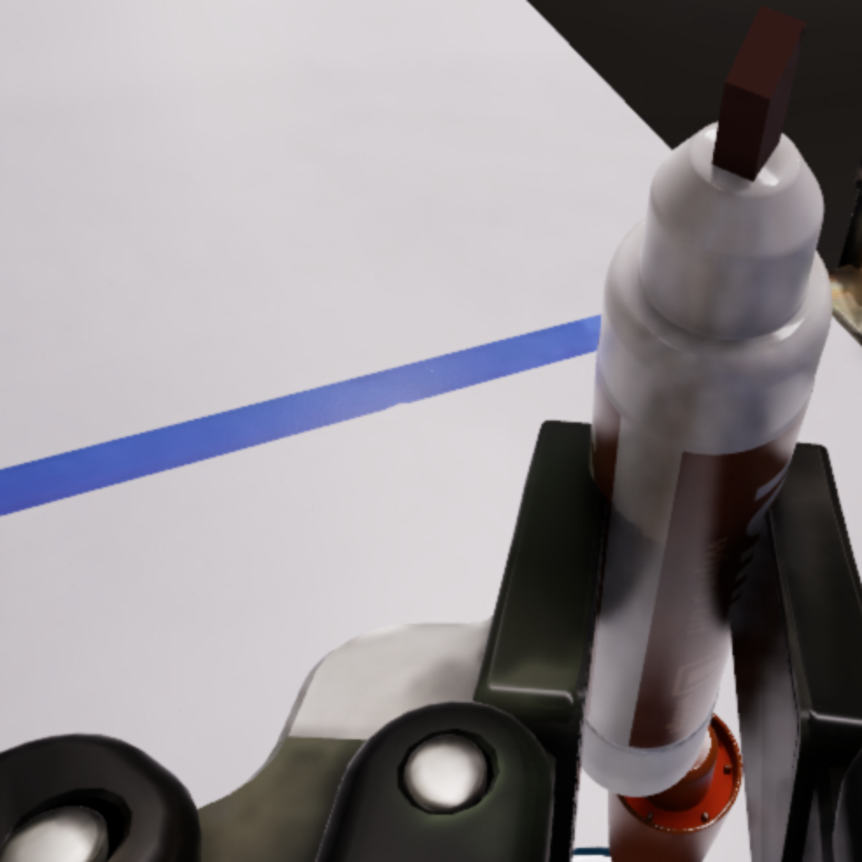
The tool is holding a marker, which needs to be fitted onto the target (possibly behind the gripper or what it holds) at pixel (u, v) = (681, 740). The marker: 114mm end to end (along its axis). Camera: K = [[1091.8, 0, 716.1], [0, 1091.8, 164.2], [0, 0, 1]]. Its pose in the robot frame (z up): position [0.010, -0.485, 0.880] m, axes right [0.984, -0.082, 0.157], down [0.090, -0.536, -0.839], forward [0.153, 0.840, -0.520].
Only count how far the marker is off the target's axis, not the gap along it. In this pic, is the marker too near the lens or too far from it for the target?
Too near
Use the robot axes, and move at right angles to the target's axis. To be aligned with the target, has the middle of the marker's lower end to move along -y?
no
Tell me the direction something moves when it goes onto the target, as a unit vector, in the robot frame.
[0.00, 0.00, -1.00]
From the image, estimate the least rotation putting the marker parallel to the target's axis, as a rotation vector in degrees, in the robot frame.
[-12, 3, 0]
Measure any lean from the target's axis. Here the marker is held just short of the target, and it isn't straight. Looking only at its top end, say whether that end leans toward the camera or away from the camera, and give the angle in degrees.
Toward the camera, 12°
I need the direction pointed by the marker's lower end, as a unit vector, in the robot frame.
[0.05, 0.21, -0.98]
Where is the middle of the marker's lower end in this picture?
[637, 721]
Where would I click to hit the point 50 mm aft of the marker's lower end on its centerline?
[671, 541]
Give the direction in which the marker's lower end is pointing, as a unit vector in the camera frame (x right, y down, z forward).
[-0.12, 0.71, 0.69]
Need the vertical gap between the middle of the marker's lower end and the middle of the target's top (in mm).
7 mm
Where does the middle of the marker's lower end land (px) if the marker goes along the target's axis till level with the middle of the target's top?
[630, 752]
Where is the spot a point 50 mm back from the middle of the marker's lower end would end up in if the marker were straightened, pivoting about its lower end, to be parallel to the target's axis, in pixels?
[692, 454]
